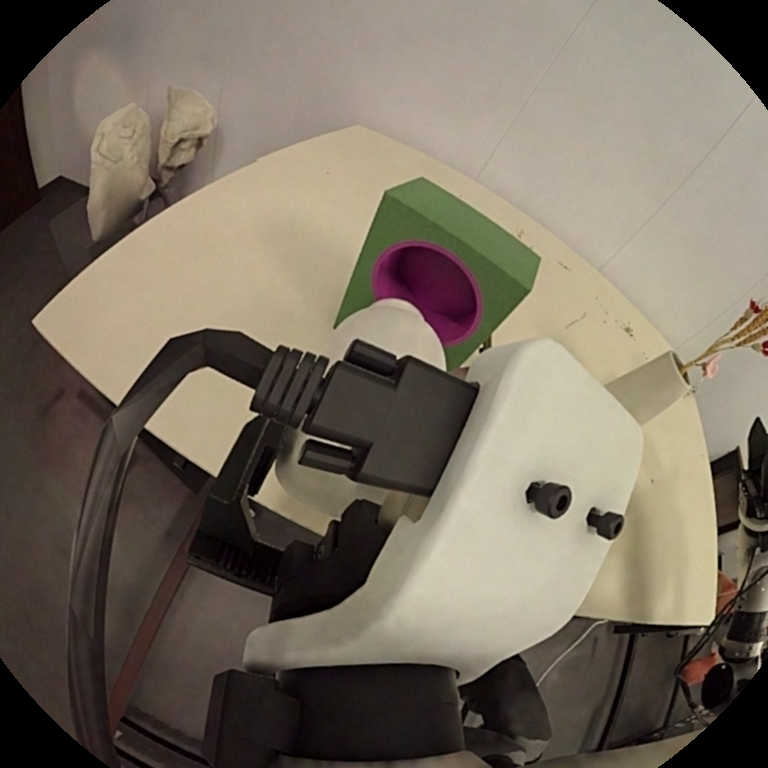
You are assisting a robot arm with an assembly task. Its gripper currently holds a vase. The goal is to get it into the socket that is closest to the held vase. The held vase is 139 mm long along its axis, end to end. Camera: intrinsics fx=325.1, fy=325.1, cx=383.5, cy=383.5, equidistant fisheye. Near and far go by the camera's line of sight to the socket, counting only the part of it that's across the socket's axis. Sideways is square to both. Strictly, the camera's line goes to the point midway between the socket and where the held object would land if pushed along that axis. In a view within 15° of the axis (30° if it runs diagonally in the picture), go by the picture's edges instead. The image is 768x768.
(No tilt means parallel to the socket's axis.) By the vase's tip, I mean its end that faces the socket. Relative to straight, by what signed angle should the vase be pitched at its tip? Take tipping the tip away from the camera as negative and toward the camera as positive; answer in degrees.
+13°
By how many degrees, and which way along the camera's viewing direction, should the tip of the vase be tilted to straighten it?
13° toward the camera
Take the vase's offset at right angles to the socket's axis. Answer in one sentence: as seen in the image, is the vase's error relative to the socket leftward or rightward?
Its error is leftward.
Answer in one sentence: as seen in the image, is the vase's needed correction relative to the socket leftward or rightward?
Its needed correction is rightward.
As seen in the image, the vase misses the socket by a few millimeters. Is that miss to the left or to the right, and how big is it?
To the left, 3.3 mm
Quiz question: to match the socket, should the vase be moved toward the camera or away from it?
Toward it
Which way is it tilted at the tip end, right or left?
left
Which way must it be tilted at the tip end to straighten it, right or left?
right
